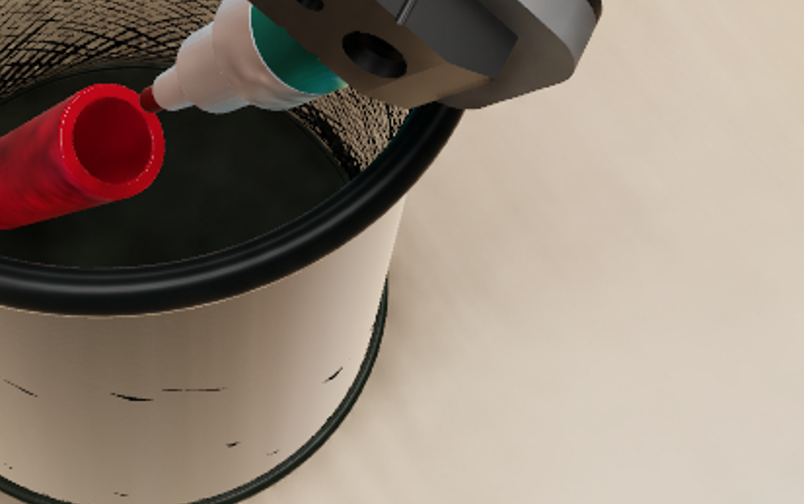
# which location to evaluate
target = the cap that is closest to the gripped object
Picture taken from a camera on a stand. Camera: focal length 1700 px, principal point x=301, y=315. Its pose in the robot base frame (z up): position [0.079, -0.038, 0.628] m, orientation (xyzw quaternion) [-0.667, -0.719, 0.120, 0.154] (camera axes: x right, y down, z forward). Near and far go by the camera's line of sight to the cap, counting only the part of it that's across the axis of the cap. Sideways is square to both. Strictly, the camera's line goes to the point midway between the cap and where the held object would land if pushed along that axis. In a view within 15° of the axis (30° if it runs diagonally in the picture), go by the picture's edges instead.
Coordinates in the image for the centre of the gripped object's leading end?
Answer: x=146, y=102

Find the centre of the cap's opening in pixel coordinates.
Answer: x=113, y=140

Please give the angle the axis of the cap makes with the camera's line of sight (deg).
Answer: 27

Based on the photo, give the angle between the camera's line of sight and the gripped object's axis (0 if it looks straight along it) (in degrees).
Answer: 28

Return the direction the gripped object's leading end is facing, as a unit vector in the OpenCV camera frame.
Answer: [-0.51, 0.09, 0.86]

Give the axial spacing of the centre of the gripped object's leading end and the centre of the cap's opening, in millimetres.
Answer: 11.1

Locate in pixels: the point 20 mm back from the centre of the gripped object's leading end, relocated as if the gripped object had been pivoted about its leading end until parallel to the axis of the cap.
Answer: x=216, y=71

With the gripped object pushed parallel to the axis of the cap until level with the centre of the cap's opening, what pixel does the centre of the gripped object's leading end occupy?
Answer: x=112, y=117

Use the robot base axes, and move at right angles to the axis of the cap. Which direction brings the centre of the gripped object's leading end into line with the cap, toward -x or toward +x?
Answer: +x

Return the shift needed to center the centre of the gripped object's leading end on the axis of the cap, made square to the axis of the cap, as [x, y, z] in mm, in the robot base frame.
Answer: [3.1, 0.4, -1.0]

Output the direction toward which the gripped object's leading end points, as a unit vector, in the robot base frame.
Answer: [-0.21, -0.47, -0.86]

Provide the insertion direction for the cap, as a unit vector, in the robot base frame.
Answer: [-0.21, -0.48, -0.85]
